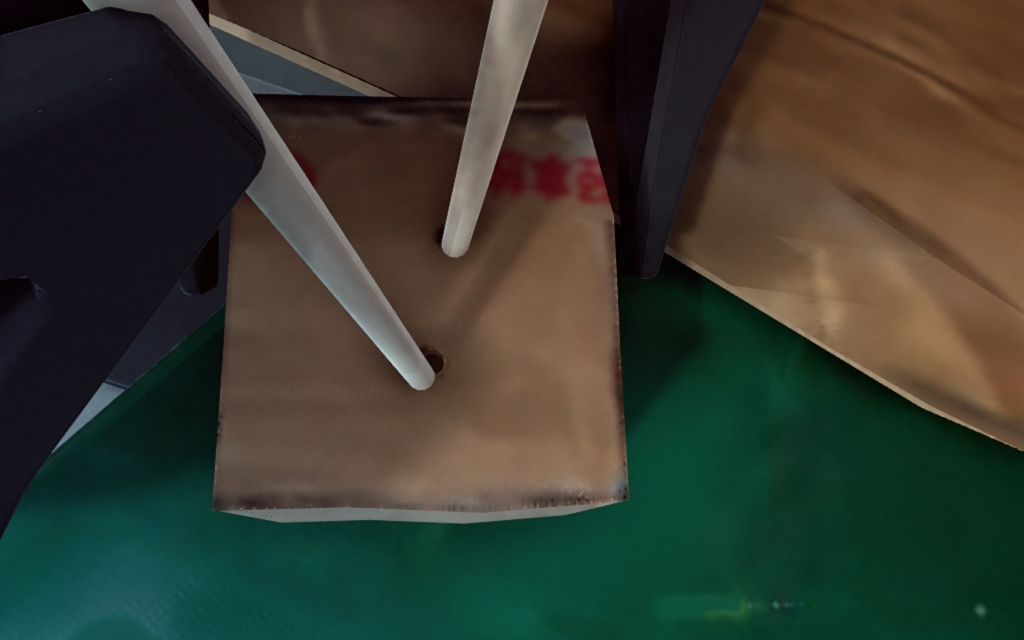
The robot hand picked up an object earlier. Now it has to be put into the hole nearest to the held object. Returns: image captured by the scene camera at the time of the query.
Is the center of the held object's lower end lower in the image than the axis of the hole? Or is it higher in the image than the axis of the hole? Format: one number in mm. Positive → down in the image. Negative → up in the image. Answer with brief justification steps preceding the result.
Leading end at (422, 377), hole at (431, 362)
Gap along the axis ≈ 0.8 mm
Pushed straight in, it lands at (422, 378)
Its miss has a component of 16.5 px down in the image
Scale that way ≈ 5.56 px/mm
Offset = 16.5 / 5.56 = 3.0 mm
Answer: 3.0

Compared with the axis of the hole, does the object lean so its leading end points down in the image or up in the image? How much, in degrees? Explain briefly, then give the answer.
Leading end at (422, 377)
50 mm back along its center line: (358, 292)
If it were straight, that would be at (409, 307)
The difference has a component of 14.6 px up in the image
At about 8.37 px/mm, that's 14.6 / 8.37 = 1.7 mm
Its upper end leans asin(1.7 / 50) = 2° that way, so its leading end points down in the image
Answer: down, 2°

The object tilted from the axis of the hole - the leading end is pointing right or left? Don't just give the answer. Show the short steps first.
Leading end at (422, 377)
50 mm back along its center line: (358, 292)
If it were straight, that would be at (409, 307)
The difference has a component of 51.8 px left
At about 8.74 px/mm, that's 51.8 / 8.74 = 5.9 mm
Its upper end leans asin(5.9 / 50) = 7° that way, so its leading end points right
Answer: right
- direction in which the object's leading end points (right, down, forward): [0.04, 0.27, 0.96]
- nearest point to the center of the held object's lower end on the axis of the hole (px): (431, 361)
